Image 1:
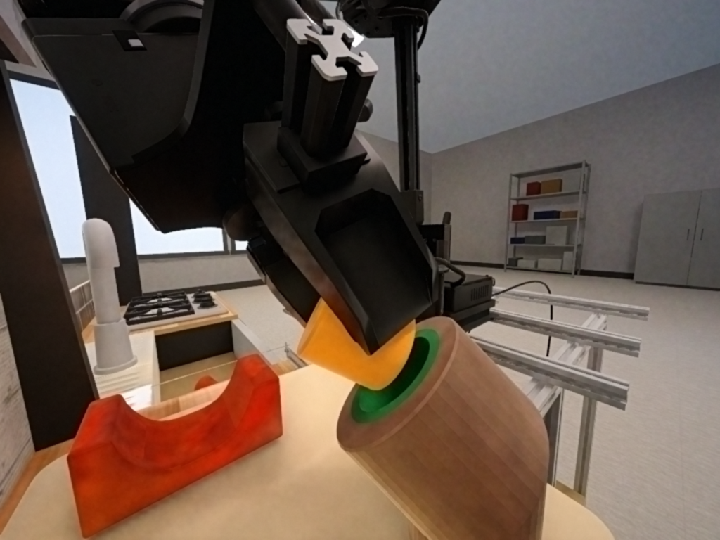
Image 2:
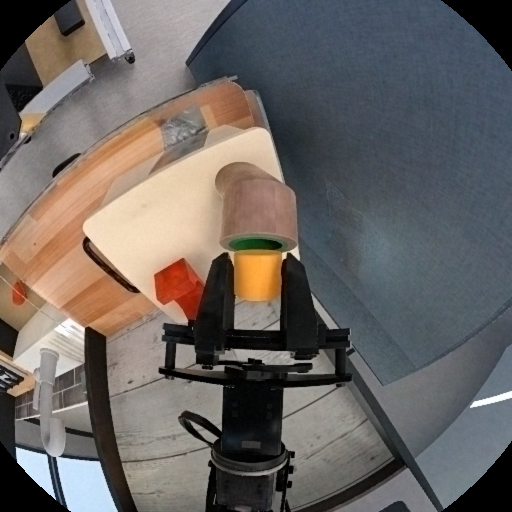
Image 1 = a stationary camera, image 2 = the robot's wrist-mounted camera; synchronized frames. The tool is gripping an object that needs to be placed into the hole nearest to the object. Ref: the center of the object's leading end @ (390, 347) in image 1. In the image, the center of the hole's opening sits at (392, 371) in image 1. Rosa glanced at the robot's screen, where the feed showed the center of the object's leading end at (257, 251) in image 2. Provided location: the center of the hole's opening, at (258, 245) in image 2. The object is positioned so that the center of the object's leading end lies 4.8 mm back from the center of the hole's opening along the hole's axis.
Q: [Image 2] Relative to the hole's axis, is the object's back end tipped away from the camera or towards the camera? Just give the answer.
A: away
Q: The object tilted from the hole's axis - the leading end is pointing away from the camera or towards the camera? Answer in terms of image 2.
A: towards
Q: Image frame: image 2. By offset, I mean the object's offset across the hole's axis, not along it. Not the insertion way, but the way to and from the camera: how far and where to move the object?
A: 4.8 mm farther from the camera
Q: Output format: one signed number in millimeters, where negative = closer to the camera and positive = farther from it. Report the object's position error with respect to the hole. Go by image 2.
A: -4.8
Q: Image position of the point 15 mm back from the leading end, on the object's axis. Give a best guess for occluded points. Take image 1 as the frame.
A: (347, 326)
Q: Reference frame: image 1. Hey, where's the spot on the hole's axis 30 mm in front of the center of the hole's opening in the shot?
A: (322, 297)
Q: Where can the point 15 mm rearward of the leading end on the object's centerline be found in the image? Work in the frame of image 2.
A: (257, 277)
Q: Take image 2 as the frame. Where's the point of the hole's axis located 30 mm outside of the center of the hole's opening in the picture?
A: (257, 297)
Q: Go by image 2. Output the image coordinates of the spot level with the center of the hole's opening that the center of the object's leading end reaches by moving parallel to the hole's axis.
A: (258, 243)
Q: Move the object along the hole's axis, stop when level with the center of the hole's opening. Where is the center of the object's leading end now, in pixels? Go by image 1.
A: (401, 358)
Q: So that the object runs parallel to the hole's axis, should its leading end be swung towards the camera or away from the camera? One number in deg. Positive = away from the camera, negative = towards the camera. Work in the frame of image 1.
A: -7
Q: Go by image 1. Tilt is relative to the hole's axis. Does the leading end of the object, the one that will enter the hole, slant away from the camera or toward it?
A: away
